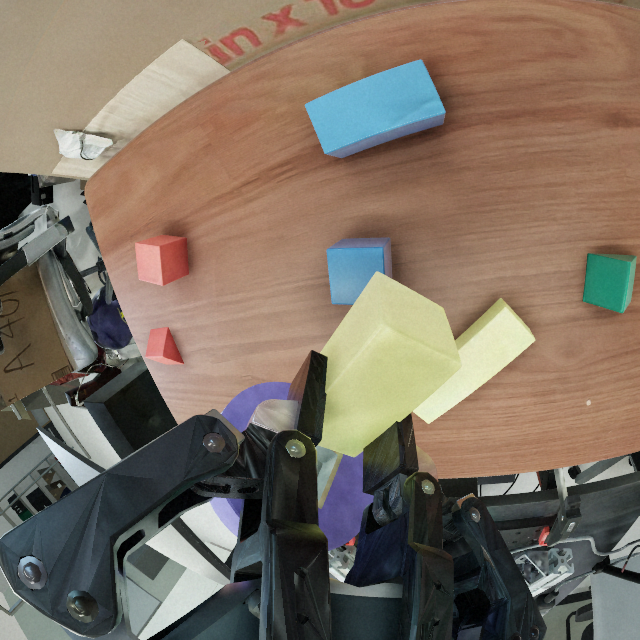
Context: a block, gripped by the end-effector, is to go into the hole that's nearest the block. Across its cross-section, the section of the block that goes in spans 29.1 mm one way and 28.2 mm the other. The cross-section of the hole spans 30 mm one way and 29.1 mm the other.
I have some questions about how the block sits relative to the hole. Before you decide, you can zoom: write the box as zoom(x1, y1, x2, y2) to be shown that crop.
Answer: zoom(170, 220, 510, 560)
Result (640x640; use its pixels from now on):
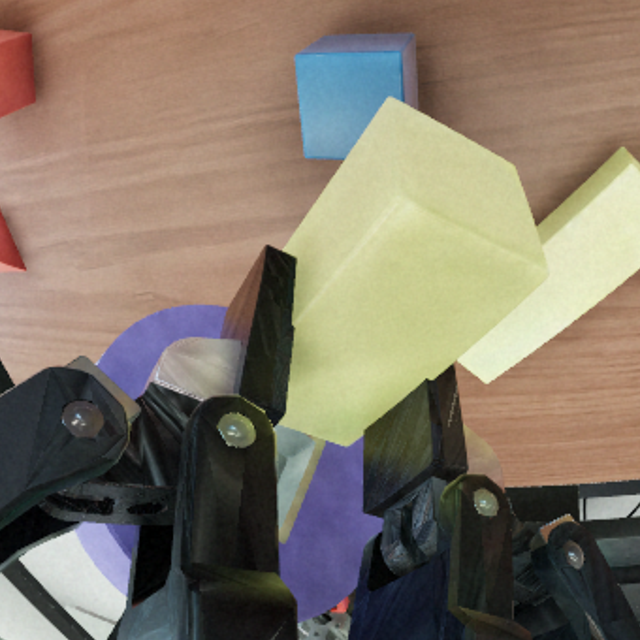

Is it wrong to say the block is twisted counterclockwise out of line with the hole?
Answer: No

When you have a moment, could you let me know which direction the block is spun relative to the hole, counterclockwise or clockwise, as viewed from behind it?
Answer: Counterclockwise

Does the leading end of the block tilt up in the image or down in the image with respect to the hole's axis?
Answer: Down

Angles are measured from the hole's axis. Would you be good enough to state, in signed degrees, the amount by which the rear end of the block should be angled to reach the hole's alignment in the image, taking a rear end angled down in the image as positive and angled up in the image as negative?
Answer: +5°

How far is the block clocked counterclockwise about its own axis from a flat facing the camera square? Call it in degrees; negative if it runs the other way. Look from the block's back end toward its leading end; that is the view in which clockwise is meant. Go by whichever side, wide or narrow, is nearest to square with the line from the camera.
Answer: +29

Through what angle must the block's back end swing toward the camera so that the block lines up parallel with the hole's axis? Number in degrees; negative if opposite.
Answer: -6

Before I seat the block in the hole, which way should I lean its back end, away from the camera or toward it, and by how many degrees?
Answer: Away from the camera, by 6 degrees.

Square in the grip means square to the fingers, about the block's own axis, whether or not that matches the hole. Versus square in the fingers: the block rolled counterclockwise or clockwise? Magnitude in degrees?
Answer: 1° counterclockwise
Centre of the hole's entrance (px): (254, 452)
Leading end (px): (295, 372)
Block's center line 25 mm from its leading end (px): (354, 308)
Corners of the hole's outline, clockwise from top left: (232, 378), (316, 441), (280, 530), (181, 462)
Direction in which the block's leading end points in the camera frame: [-0.44, 0.69, 0.58]
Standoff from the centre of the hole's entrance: 27.6 mm
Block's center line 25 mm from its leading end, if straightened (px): (369, 312)
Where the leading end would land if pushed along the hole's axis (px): (231, 421)
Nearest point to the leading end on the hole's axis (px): (322, 408)
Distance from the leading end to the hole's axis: 9.8 mm
